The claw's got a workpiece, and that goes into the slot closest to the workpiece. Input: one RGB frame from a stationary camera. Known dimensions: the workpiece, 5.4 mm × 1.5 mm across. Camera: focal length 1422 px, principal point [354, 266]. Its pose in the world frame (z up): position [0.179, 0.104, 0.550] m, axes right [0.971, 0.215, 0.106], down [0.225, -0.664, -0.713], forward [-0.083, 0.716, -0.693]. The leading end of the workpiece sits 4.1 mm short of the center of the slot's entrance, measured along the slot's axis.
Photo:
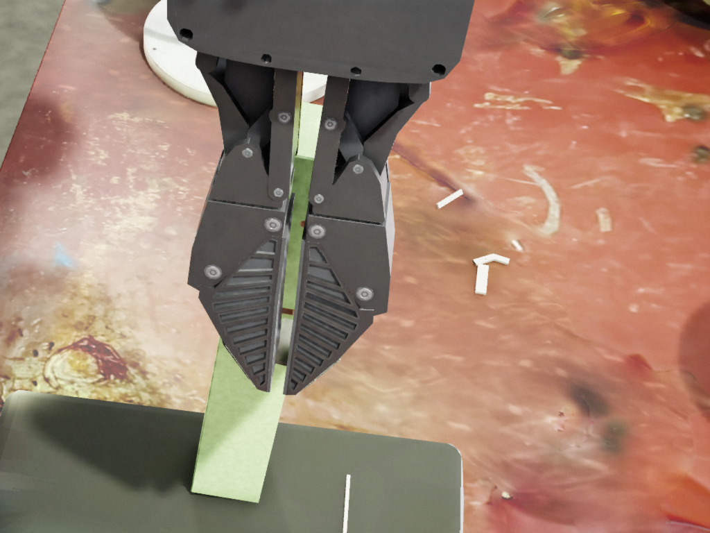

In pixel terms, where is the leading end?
[290, 321]

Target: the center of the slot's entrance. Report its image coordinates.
[284, 310]

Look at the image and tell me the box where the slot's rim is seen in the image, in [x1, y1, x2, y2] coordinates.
[274, 306, 293, 314]

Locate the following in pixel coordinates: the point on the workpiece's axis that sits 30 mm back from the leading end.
[282, 356]

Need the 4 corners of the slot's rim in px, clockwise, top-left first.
[275, 306], [293, 309], [292, 314], [274, 311]

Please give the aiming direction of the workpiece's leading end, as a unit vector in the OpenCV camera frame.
[0.04, -0.37, 0.93]

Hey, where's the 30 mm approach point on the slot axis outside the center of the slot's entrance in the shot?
[276, 371]

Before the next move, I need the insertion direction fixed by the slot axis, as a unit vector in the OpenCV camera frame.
[0.06, -0.69, 0.72]

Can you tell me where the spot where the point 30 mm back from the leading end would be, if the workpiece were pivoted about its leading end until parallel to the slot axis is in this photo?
[282, 382]

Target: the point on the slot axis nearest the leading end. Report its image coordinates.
[283, 318]

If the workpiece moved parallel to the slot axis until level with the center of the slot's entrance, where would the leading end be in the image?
[291, 312]

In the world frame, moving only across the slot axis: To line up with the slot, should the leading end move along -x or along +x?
-x

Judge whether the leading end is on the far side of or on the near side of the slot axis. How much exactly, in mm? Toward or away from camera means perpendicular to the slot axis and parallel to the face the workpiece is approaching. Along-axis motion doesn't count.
Far side, 0.7 mm

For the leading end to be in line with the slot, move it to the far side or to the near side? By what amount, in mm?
Near side, 0.7 mm

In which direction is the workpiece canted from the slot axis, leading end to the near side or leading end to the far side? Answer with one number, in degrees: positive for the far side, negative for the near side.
22

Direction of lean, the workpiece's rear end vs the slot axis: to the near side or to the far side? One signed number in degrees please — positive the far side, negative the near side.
-22

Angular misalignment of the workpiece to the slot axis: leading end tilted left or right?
Right

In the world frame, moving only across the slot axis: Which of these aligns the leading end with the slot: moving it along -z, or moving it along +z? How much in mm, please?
+z, 0.7 mm

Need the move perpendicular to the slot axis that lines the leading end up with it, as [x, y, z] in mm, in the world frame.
[-2.6, -0.4, 0.7]

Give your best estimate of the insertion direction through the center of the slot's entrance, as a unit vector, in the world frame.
[-0.16, 0.99, 0.00]

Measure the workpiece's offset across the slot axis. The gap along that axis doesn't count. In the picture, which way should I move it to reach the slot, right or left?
left

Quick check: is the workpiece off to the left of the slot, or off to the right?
It's off to the right.

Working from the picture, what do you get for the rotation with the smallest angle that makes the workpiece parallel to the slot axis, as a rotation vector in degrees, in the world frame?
[22, 4, 2]

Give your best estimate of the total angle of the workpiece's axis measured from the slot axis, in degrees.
22°
